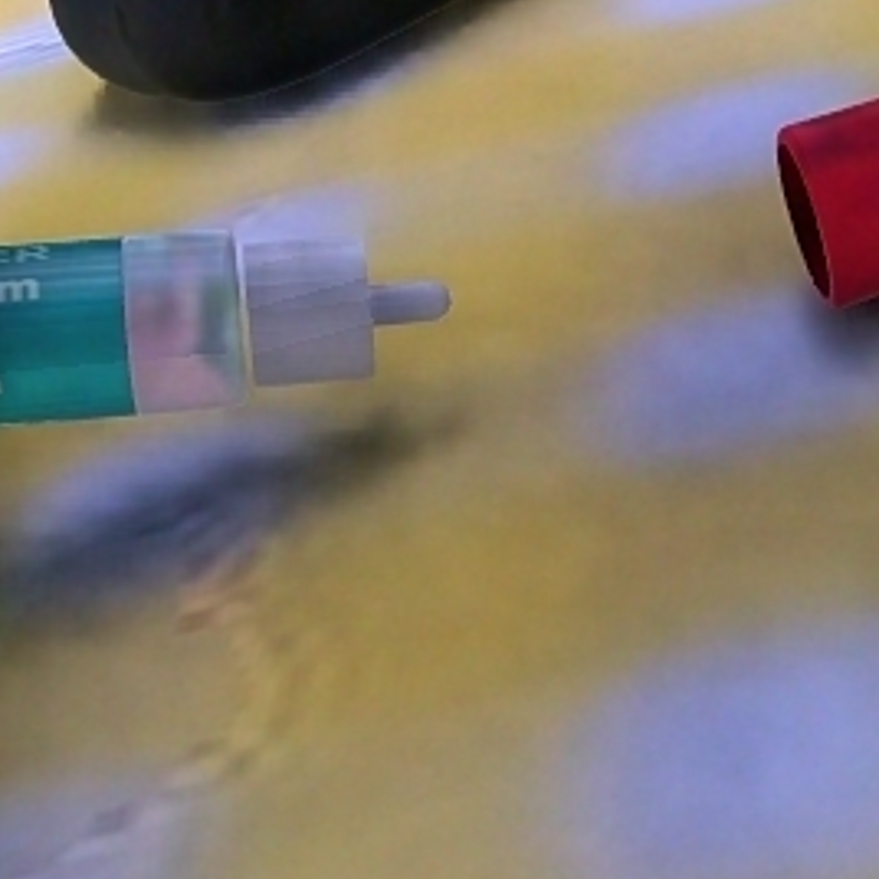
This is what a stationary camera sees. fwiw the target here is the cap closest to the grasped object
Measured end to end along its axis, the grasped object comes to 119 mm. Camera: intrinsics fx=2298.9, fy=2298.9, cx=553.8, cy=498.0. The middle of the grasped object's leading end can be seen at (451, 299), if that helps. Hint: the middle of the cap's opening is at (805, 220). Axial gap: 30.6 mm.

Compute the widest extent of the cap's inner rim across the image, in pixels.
162
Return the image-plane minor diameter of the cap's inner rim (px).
25
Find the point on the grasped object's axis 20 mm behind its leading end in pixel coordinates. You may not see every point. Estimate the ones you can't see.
(218, 318)
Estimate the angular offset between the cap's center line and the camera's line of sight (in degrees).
81
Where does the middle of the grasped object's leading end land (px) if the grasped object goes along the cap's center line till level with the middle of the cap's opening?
(788, 189)
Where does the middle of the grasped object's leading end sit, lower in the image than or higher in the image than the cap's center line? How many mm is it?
3 mm higher
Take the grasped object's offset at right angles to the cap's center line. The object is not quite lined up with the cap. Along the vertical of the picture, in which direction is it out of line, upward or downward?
Upward
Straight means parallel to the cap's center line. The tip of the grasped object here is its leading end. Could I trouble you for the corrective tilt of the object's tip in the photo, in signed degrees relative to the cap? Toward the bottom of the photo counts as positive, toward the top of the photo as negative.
-13°
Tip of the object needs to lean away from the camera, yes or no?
No
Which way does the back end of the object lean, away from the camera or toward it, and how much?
Toward the camera, 5 degrees.
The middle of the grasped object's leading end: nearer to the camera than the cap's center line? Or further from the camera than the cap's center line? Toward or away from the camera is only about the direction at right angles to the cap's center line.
Further
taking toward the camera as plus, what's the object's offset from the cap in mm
-4 mm
